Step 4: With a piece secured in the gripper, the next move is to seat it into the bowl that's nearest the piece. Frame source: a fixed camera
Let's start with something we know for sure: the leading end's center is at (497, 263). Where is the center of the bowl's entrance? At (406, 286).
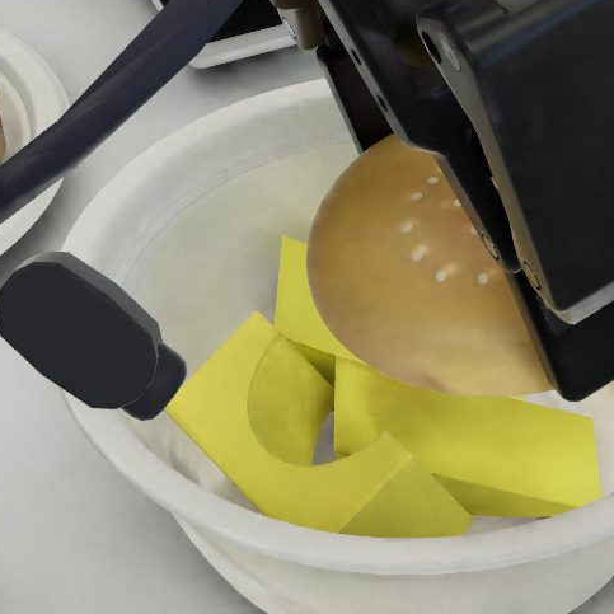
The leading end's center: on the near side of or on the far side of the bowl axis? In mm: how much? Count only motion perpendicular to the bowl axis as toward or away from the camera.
19 mm to the near side
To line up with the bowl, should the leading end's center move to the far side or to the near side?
far side
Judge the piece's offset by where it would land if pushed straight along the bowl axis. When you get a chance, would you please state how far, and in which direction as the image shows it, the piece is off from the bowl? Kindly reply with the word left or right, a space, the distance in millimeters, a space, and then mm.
right 18 mm
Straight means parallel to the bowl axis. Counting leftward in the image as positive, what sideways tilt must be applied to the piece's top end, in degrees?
-2°
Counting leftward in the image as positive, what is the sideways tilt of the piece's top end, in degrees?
2°
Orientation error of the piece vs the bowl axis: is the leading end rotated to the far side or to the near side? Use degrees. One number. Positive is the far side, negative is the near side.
1
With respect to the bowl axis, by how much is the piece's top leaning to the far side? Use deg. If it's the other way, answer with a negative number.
-1
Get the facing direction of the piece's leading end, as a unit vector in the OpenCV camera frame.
[0.11, 0.75, 0.65]
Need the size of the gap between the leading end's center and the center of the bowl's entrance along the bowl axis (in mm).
23
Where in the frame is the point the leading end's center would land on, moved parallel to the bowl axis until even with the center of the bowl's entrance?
(495, 347)
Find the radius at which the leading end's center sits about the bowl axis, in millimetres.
26
